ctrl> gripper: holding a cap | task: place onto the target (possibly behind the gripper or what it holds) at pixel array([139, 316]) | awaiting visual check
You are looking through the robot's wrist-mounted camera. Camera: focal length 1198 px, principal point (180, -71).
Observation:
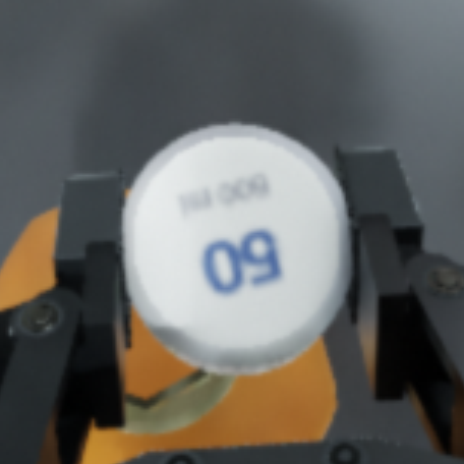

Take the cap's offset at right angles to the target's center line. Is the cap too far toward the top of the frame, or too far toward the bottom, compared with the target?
Too far toward the top
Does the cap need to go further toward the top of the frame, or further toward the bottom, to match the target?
Further toward the bottom
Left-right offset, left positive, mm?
-15 mm
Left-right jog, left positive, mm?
15 mm
